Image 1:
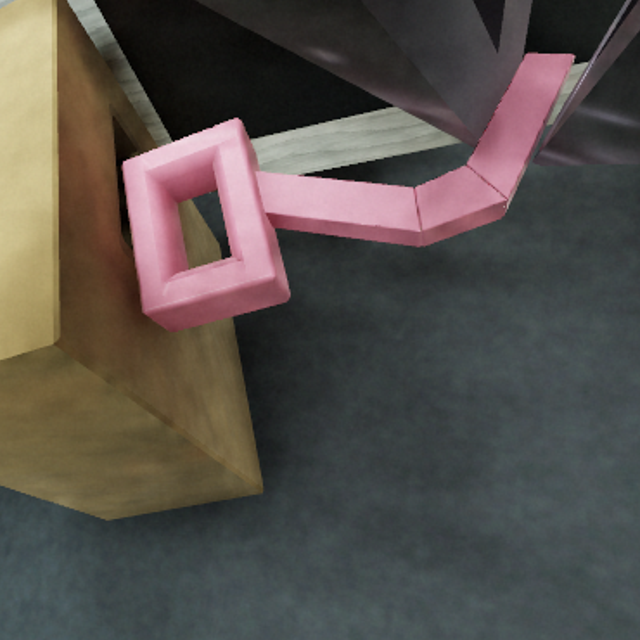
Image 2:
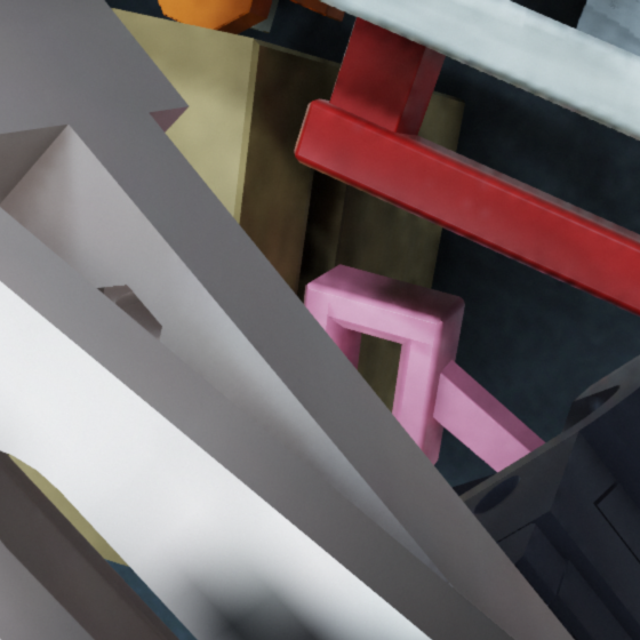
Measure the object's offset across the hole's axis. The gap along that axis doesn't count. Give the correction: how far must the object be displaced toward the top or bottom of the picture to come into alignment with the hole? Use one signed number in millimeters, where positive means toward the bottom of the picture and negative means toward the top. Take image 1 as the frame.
-10 mm

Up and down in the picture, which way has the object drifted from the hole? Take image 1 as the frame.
Down

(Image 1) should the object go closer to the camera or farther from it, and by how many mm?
farther from the camera, 11 mm

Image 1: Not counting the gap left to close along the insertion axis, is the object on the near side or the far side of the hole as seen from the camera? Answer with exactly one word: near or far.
near
